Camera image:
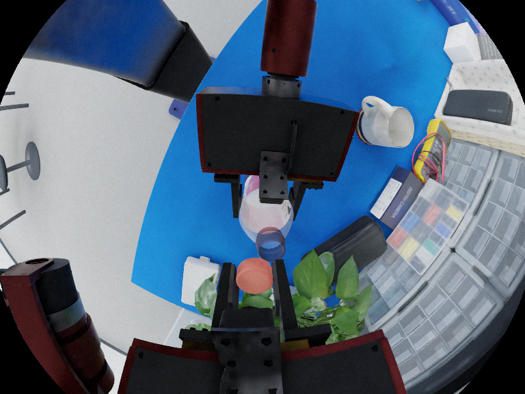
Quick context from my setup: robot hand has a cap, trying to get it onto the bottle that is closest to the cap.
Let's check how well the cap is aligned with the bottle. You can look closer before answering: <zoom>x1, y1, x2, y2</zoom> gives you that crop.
<zoom>200, 200, 300, 300</zoom>
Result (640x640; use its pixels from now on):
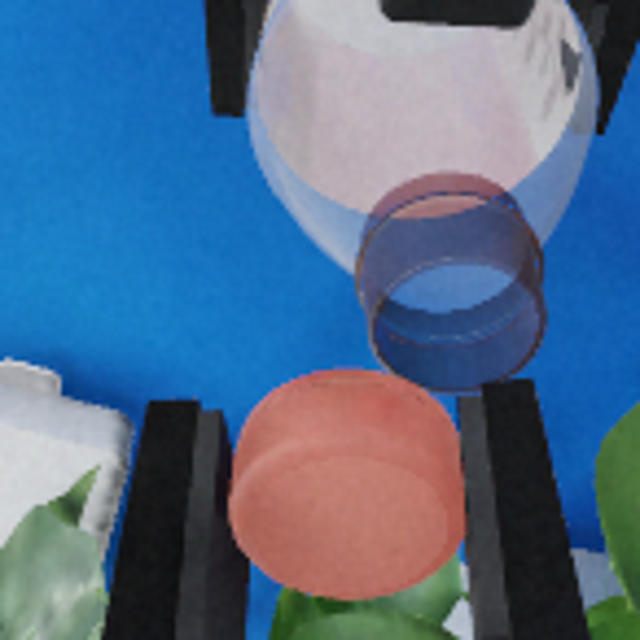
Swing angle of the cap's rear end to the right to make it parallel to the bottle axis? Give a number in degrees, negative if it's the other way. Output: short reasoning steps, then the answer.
Leading end at [349, 452]
10 mm back along its center line: [349, 502]
If it were straight, that would be at [350, 504]
The difference has a component of 0.6 px to the left
At about 7.93 px/mm, that's 0.6 / 7.93 = 0.1 mm
Its rear end leans asin(0.1 / 10) = 1° that way, so its leading end points to the right
So: 1
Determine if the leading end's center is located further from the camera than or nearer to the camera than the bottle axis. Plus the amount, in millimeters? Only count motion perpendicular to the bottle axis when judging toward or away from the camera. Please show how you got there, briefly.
Leading end at [349, 452], bottle at [458, 329]
Gap along the axis ≈ 15.2 mm
Pushed straight on, it lands at [347, 382]
Its miss has a component of 44.5 px further from the camera
Scale that way ≈ 5.47 px/mm
Offset = 44.5 / 5.47 = 8.1 mm
So: 8.1 mm further
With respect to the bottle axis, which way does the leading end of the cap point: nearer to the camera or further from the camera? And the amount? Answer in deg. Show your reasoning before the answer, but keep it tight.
Leading end at [349, 452]
10 mm back along its center line: [349, 502]
If it were straight, that would be at [350, 504]
The difference has a component of 1.5 px nearer to the camera
At about 5.44 px/mm, that's 1.5 / 5.44 = 0.3 mm
Its rear end leans asin(0.3 / 10) = 2° that way, so its leading end points further from the camera
So: 2° further
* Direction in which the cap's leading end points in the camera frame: [-0.03, -0.32, 0.95]
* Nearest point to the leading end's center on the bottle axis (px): [468, 398]
